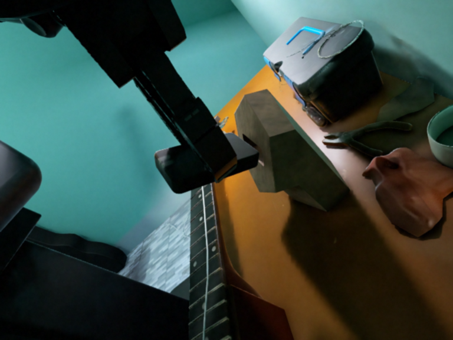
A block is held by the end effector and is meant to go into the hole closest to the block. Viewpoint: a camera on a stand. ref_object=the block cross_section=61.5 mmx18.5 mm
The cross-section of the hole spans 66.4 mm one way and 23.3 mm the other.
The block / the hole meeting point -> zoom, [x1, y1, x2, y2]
[130, 80, 280, 230]
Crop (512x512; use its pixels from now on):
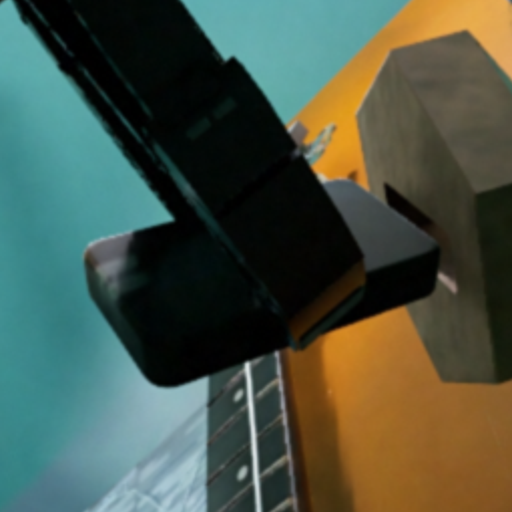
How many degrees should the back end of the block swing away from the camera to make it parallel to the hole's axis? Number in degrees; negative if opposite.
18
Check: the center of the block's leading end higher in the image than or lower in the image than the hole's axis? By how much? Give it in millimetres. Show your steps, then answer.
Leading end at (394, 230), hole at (417, 233)
Gap along the axis ≈ 10.5 mm
Pushed straight in, it lands at (420, 222)
Its miss has a component of 9.7 px up in the image
Scale that way ≈ 2.74 px/mm
Offset = 9.7 / 2.74 = 3.5 mm
So: Higher, 3.5 mm
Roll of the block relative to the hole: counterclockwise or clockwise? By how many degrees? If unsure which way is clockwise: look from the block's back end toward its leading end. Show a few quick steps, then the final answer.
Across its leading end, its midline runs from (391, 251) to (396, 208)
Matched to the hole, that would run from (395, 253) to (392, 206)
So it's rolled about 13° clockwise
So: Clockwise, 13°
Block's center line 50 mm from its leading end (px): (272, 267)
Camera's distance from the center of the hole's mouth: 30.5 cm
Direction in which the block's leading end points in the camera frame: [0.84, -0.29, 0.46]
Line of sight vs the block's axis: 57°
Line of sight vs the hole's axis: 74°
